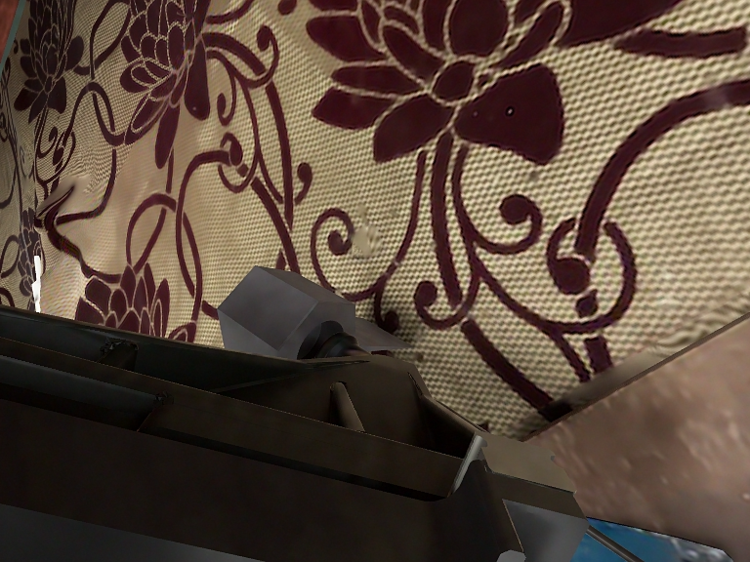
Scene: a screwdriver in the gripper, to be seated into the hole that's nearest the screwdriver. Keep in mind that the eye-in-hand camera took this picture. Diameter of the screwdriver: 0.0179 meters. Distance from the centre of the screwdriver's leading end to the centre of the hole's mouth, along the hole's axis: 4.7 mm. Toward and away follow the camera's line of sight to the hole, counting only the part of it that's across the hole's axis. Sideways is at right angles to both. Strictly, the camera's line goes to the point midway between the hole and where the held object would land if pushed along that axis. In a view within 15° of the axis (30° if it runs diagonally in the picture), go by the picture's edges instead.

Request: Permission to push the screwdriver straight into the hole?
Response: No. Tilt the screwdriver's back end 4° nearer to the camera, pivoting on its leading end. Then slide it straight in.

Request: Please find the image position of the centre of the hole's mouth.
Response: (321, 350)

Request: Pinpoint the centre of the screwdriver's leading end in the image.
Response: (331, 354)

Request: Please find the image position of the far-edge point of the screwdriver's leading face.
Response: (342, 361)

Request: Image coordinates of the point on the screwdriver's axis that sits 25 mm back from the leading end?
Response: (390, 394)

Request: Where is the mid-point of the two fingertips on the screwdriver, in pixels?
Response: (362, 382)

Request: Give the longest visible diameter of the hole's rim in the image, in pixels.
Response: 65

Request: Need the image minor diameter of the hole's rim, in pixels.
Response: 38

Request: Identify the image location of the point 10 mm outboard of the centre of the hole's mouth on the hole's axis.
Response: (342, 363)

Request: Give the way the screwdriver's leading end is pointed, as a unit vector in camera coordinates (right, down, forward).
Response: [-0.76, -0.40, 0.51]

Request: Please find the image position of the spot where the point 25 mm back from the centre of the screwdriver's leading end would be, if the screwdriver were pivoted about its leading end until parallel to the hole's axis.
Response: (389, 391)

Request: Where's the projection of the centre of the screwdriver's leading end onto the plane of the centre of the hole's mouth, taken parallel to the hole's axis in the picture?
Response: (321, 348)

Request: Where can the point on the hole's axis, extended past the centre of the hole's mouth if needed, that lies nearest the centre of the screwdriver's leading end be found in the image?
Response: (330, 356)
